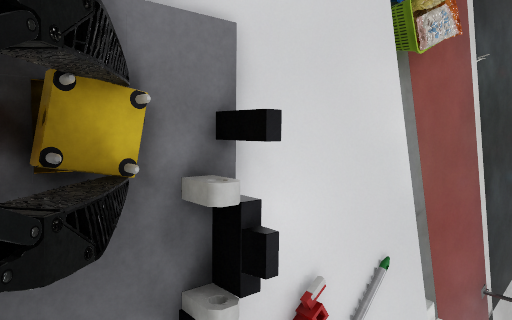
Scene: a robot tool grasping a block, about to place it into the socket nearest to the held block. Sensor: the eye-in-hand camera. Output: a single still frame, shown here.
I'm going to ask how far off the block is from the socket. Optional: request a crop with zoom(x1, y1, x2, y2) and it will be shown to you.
zoom(10, 40, 180, 210)
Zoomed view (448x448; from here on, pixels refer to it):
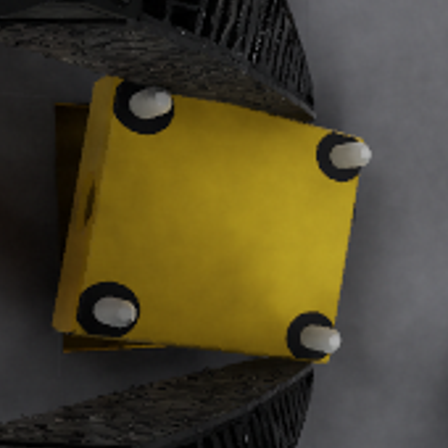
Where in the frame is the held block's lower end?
(201, 228)
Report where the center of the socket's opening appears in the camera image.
(193, 230)
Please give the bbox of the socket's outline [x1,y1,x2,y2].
[51, 98, 311, 356]
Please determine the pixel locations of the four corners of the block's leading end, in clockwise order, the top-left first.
(93, 83), (329, 145), (294, 355), (50, 326)
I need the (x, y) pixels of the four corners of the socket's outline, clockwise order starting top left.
(51, 98), (308, 120), (311, 341), (61, 356)
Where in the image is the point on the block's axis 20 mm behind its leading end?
(234, 228)
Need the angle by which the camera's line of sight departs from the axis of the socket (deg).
15
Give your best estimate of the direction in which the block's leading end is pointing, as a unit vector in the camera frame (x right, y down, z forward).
[-0.65, -0.06, 0.76]
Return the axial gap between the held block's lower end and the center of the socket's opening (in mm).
3
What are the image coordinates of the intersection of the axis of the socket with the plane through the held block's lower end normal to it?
(198, 230)
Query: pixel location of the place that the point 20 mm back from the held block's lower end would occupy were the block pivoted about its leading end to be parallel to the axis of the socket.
(233, 228)
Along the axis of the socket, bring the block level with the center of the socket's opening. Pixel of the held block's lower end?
(196, 228)
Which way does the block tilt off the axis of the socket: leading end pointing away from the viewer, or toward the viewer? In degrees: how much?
1 degree toward
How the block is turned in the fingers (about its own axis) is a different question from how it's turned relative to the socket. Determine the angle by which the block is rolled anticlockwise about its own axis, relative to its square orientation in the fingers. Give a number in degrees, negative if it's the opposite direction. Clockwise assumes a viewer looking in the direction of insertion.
-9
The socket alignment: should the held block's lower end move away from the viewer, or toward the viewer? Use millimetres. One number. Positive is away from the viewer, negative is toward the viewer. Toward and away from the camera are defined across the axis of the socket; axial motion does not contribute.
-1
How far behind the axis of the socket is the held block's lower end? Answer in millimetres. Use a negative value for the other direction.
1
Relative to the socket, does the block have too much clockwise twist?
Yes.
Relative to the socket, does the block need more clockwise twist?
No.
